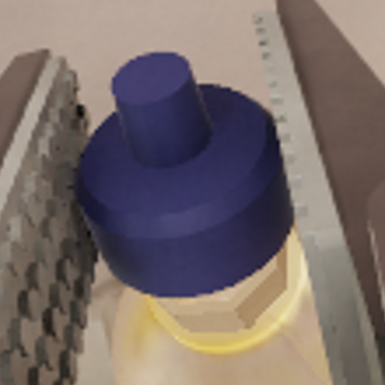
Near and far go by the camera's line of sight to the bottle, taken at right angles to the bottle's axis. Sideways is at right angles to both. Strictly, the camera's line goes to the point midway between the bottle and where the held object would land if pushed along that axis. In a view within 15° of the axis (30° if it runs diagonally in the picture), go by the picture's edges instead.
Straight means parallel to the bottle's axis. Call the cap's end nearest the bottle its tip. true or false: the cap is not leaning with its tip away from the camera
true
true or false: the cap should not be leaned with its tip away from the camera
false
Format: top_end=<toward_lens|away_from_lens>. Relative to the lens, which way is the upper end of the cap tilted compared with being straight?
top_end=away_from_lens
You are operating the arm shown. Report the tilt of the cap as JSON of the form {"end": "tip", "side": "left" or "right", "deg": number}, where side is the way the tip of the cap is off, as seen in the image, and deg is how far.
{"end": "tip", "side": "left", "deg": 9}
